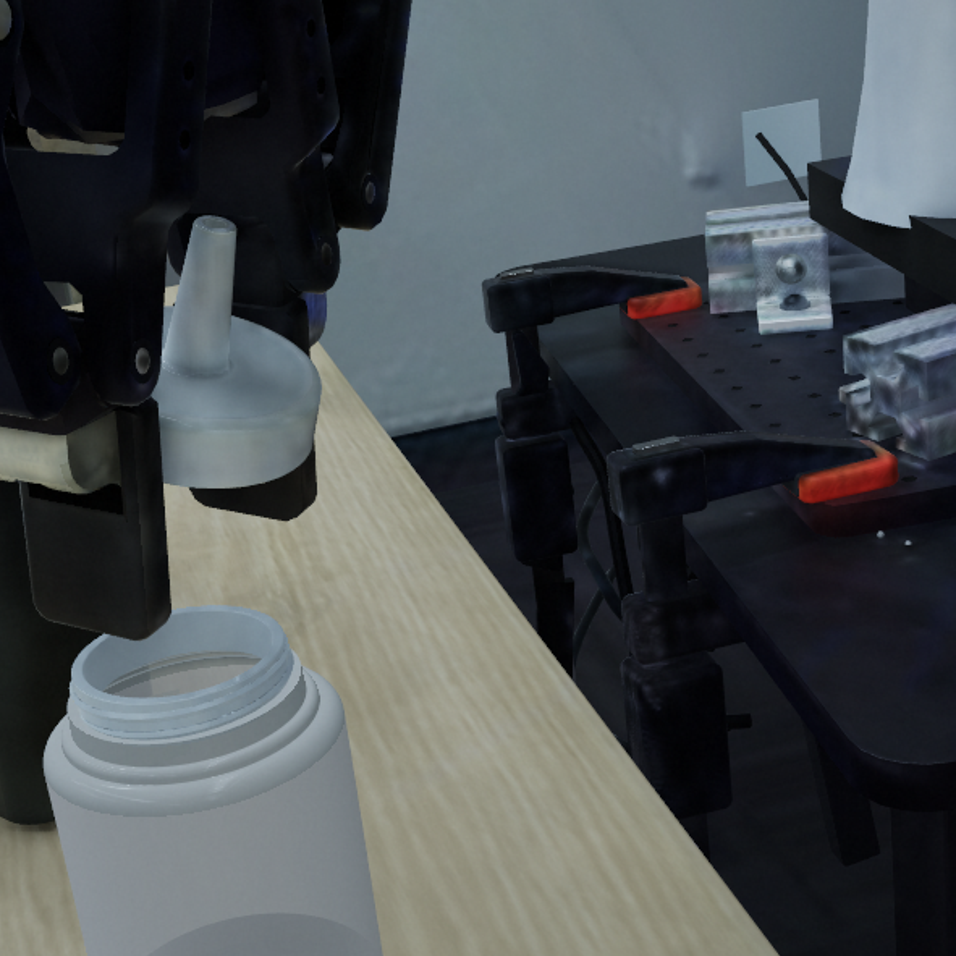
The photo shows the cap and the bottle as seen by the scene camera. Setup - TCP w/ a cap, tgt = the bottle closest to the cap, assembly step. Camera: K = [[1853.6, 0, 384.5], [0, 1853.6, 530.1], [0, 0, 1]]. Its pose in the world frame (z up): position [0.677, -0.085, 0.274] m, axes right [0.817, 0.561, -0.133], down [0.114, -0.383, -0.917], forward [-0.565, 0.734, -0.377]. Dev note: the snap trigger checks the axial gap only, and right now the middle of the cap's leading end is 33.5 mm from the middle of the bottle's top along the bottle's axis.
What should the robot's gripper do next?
Swing the cap's back end 16.4° left and 12.3° farther from the camera, pivoting on its leading end. Shift the cap 8 mm left and 10 mm closer to the camera. Then push it straight on.

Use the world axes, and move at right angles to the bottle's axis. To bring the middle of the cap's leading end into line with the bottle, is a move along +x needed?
Yes

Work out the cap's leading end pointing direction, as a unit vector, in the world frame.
[-0.35, -0.05, -0.94]

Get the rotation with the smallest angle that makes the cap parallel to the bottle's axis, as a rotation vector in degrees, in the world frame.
[3, -20, 0]

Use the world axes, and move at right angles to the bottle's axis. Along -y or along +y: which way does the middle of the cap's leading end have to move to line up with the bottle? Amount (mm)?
13 mm -y
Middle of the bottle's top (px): (177, 651)
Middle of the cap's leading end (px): (186, 422)
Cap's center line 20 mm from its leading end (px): (203, 306)
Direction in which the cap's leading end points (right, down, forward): [-0.19, 0.84, 0.51]
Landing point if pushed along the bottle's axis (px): (222, 615)
